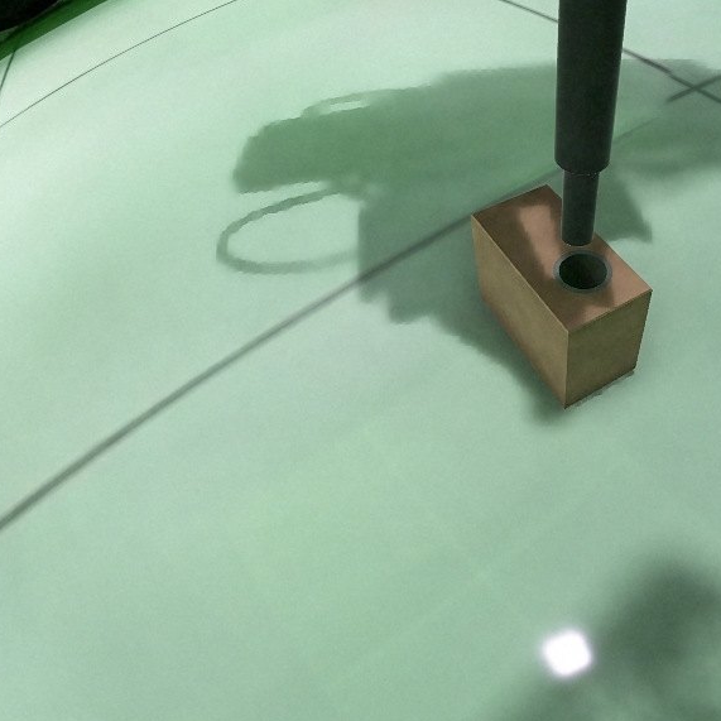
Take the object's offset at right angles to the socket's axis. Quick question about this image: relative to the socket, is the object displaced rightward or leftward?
It's displaced leftward.
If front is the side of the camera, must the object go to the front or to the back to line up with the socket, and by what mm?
To the back, 3.9 mm.
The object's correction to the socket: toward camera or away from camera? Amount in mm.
Away from camera, 3.9 mm.
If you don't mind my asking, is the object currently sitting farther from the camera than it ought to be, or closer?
closer
